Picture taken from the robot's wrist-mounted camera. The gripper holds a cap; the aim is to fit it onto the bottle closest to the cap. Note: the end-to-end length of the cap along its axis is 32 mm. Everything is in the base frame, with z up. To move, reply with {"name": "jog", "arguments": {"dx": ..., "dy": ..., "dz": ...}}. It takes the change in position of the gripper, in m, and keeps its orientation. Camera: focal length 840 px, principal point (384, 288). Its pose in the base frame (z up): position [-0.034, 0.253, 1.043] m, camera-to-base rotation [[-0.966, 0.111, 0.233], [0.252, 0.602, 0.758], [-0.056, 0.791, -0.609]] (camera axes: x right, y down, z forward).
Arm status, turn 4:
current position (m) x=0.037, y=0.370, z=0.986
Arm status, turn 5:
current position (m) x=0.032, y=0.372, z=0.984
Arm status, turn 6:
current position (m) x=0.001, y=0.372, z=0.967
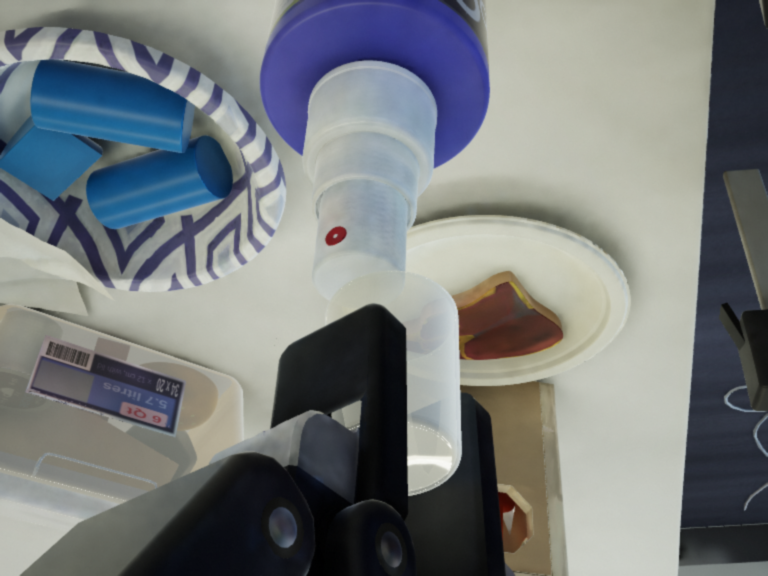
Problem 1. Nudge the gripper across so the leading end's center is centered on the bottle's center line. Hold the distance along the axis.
{"name": "jog", "arguments": {"dx": 0.005, "dy": -0.006, "dz": 0.000}}
